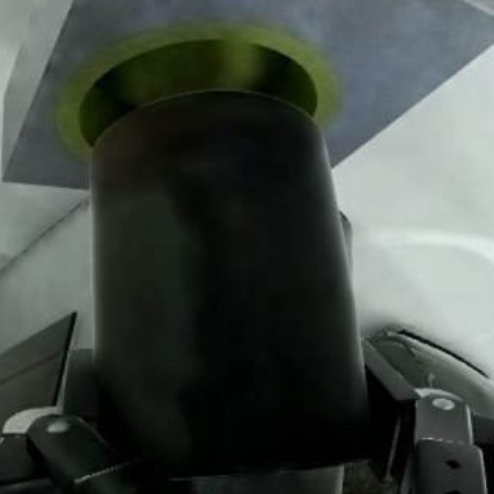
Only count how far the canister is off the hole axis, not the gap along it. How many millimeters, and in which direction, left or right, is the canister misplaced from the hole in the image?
0.8 mm, right
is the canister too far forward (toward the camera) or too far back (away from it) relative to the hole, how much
too far back, 4.8 mm
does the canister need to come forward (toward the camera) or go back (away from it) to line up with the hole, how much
forward, 4.8 mm
